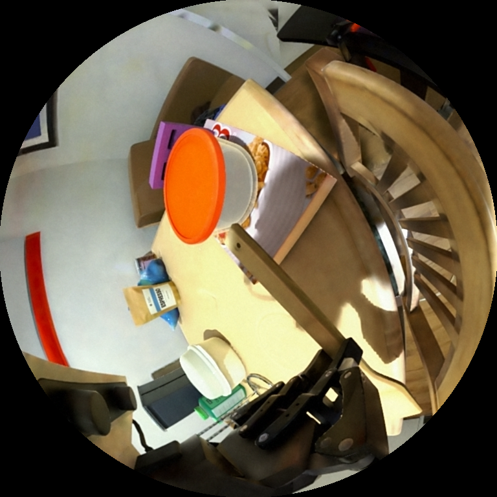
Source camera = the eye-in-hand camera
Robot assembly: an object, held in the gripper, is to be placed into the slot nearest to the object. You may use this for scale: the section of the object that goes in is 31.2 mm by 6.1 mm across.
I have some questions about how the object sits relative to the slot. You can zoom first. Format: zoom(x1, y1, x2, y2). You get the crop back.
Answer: zoom(80, 100, 340, 360)
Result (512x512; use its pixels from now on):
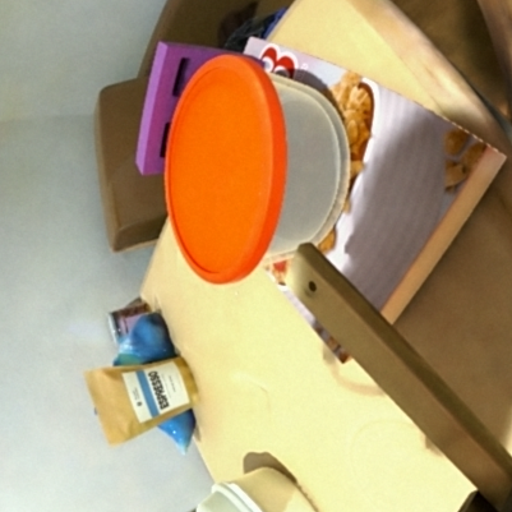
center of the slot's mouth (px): (166, 140)
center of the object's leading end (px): (295, 262)
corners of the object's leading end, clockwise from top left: (299, 241), (308, 239), (291, 280), (283, 283)
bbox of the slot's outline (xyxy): [159, 122, 175, 157]
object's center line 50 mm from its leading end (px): (359, 333)
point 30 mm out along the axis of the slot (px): (176, 154)
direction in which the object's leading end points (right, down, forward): [-0.63, -0.69, 0.36]
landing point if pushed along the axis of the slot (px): (177, 122)
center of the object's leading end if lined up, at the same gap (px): (275, 287)
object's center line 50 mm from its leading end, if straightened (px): (357, 334)

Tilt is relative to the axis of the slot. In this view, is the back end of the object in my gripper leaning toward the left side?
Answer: No

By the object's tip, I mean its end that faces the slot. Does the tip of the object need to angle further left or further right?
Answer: Further right

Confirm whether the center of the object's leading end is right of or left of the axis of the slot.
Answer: right

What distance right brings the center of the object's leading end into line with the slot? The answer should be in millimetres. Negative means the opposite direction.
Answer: -14

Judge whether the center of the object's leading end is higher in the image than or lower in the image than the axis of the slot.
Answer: higher

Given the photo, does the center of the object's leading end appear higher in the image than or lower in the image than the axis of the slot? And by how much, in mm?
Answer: higher, 11 mm
